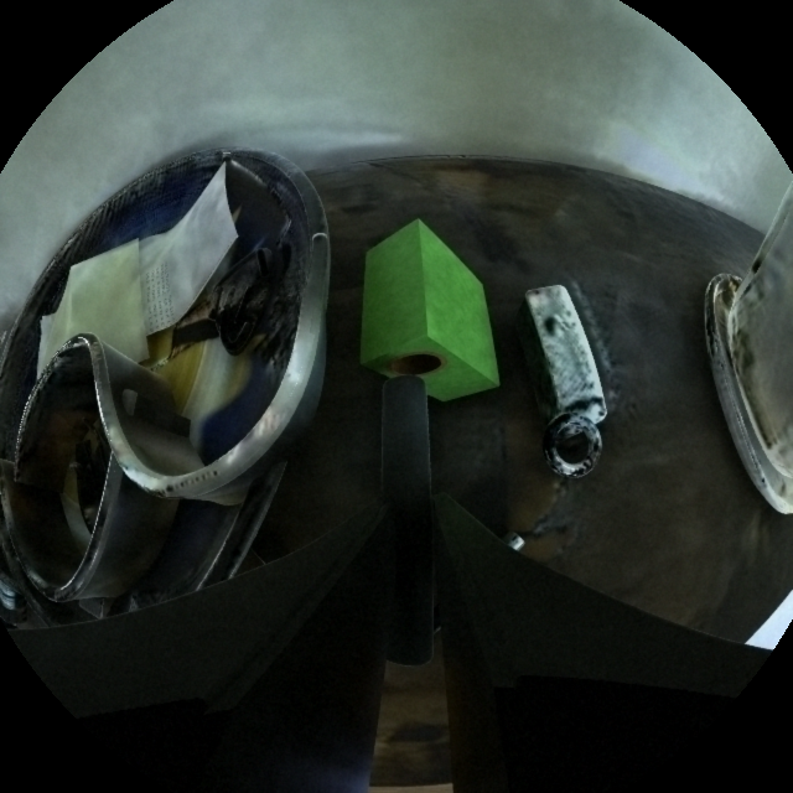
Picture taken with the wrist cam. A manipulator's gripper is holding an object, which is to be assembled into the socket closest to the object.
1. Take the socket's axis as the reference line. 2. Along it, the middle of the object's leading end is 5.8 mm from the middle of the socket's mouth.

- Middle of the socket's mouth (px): (416, 365)
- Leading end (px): (404, 380)
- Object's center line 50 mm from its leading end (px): (407, 582)
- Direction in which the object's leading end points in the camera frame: [-0.01, -0.94, 0.35]
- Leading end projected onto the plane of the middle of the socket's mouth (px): (403, 360)
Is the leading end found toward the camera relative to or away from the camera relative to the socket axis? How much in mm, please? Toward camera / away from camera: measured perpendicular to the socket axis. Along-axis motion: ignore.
Toward, 3 mm
